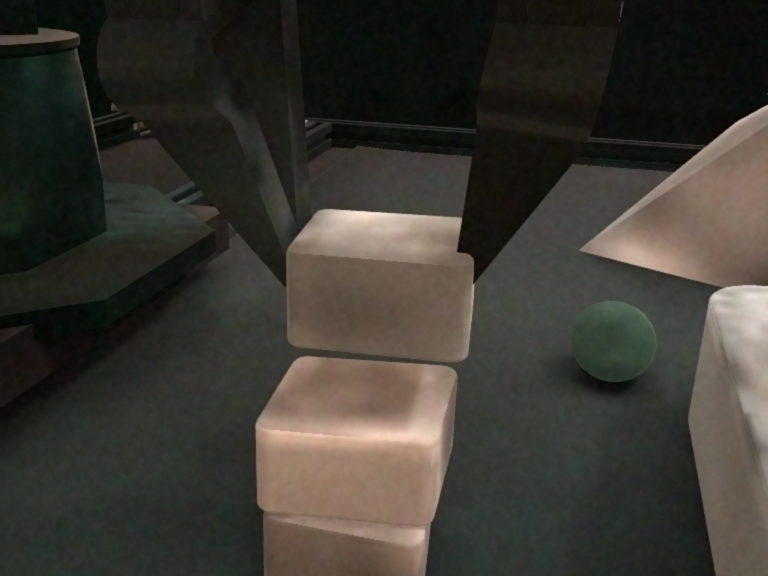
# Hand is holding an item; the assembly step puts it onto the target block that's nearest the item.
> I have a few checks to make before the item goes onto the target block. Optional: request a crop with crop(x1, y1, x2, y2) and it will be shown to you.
crop(190, 90, 600, 500)
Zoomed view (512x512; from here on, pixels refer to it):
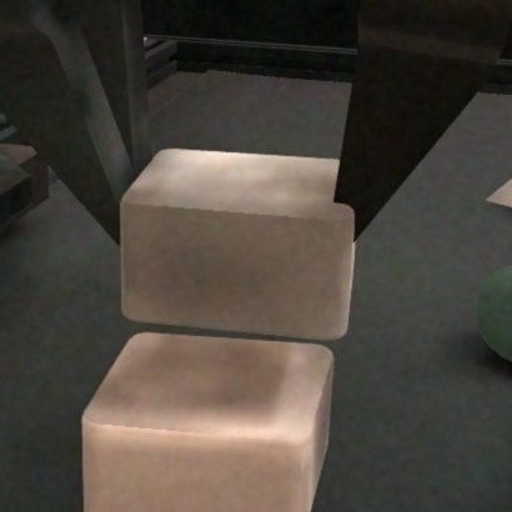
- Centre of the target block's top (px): [216, 377]
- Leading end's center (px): [241, 292]
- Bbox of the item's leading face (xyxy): [109, 251, 354, 343]
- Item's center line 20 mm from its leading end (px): [245, 187]
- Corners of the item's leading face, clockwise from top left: [157, 251], [354, 265], [346, 343], [109, 325]
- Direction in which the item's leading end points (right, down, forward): [-0.03, 0.95, 0.31]
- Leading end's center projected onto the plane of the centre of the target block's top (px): [238, 366]
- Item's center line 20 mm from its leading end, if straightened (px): [245, 188]
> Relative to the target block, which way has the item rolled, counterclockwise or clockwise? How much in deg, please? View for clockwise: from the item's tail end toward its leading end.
Clockwise, 1°
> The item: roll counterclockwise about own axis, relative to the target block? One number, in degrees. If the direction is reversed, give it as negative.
-1
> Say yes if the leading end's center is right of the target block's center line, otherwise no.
Yes
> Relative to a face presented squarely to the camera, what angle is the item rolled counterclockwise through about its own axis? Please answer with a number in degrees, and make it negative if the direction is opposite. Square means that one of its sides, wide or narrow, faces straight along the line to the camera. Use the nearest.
-7
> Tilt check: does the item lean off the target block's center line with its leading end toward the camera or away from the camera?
Toward
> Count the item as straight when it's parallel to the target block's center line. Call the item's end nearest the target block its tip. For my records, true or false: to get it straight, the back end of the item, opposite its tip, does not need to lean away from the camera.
True
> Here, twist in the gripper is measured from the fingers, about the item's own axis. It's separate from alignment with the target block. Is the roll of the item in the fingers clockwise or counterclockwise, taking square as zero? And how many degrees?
Counterclockwise, 7°
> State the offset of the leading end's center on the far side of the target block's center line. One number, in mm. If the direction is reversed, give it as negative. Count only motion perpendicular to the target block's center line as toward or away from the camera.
4.6
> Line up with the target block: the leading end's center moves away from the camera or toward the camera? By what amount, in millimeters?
Toward, 4.6 mm
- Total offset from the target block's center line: 6.2 mm
